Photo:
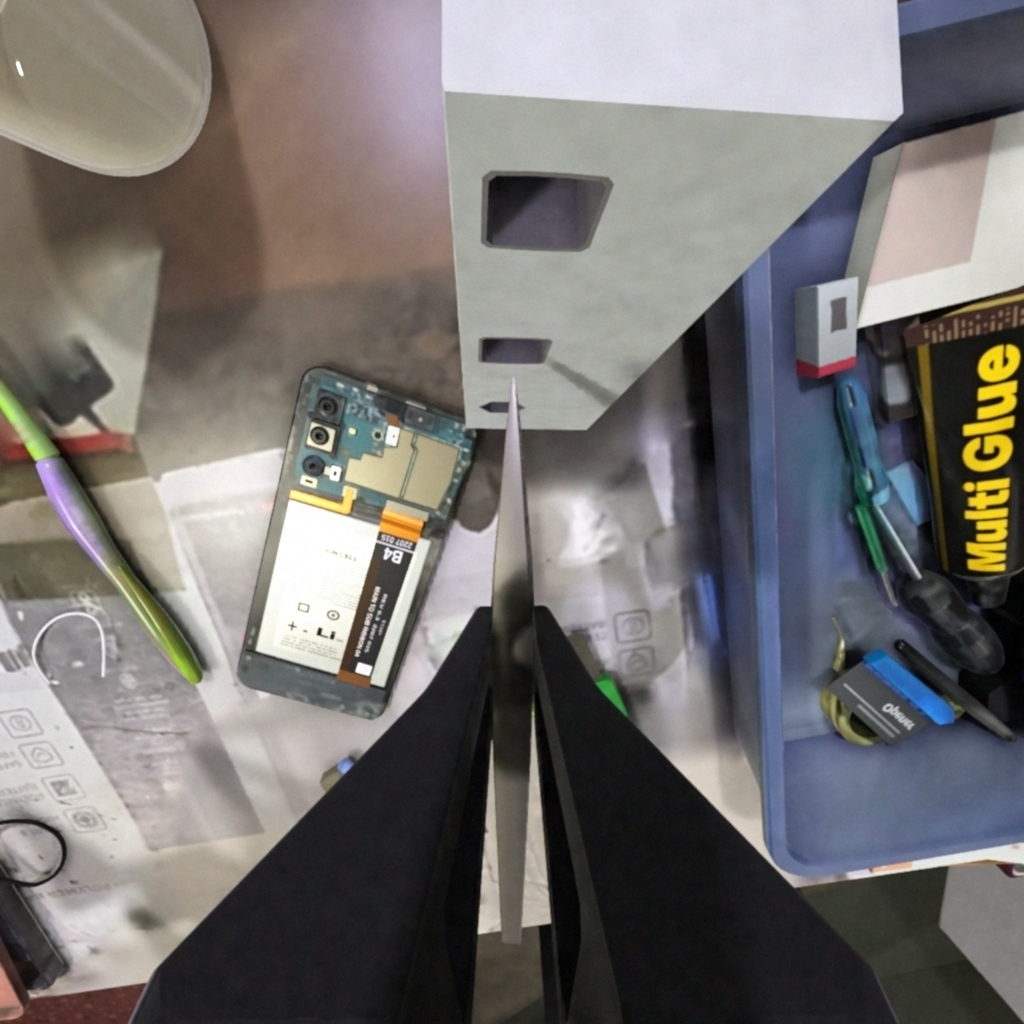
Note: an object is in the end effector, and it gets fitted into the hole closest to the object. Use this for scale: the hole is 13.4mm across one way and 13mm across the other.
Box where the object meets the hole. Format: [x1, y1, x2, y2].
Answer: [410, 260, 690, 540]
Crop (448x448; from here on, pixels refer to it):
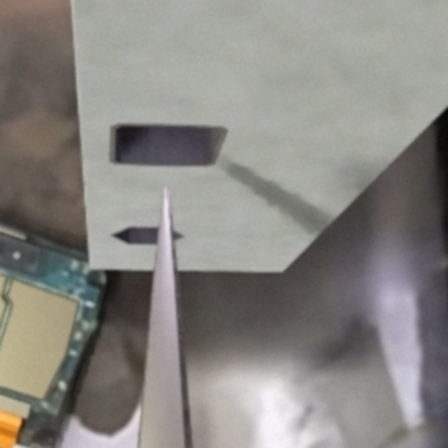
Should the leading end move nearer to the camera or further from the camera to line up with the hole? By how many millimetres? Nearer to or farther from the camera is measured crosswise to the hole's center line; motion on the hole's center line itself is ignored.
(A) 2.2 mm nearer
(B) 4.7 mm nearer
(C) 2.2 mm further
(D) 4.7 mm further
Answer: D
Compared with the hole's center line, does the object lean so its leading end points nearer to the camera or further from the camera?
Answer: Nearer
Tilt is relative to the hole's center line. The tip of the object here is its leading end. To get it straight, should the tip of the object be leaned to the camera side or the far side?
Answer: Lean it 13° to the far side.
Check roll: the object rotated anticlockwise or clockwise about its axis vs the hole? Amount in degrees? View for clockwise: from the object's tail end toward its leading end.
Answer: Anticlockwise, 12 degrees
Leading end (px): (166, 188)
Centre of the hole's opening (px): (165, 146)
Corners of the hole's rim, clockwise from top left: (115, 124), (223, 127), (209, 165), (114, 163)
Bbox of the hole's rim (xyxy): [114, 124, 223, 165]
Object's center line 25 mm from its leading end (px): (165, 384)
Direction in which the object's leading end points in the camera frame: [0.00, -0.99, -0.17]
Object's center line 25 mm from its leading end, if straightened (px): (167, 385)
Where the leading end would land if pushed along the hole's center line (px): (166, 132)
